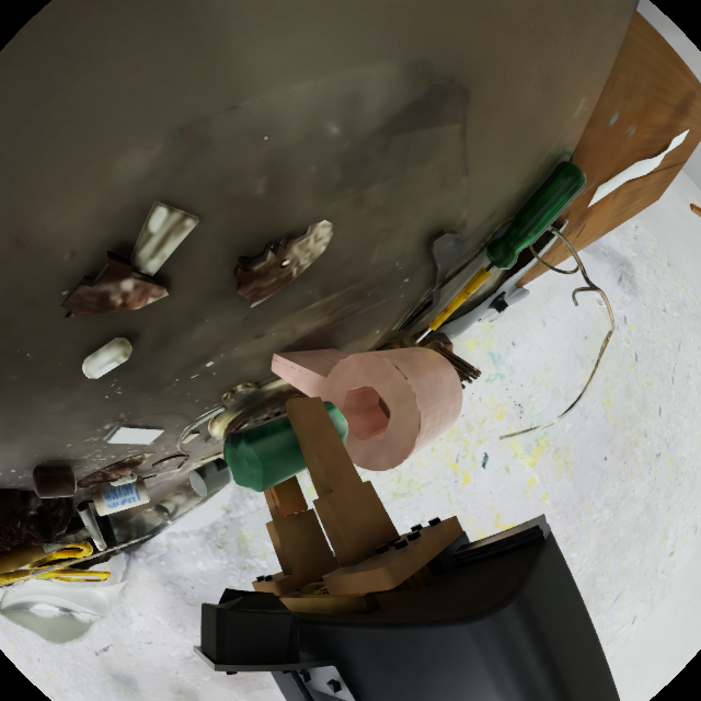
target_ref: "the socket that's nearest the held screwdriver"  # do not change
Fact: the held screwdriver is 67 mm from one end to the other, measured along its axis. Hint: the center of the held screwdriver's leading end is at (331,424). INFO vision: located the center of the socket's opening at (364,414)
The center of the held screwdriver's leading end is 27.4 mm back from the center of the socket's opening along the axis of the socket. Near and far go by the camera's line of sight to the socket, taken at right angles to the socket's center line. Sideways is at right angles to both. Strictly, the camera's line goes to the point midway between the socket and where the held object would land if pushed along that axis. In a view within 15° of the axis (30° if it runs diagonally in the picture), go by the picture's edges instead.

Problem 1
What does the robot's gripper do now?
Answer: Tilt the held screwdriver's rear end 4 deg up in the image, pivoting on its leading end. Move the held screwdriver 2.6 mm farther from the camera. Then push it straight in.
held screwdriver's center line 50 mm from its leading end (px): (236,466)
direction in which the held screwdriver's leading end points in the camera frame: [0.60, -0.13, 0.79]
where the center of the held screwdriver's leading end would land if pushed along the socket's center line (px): (368,411)
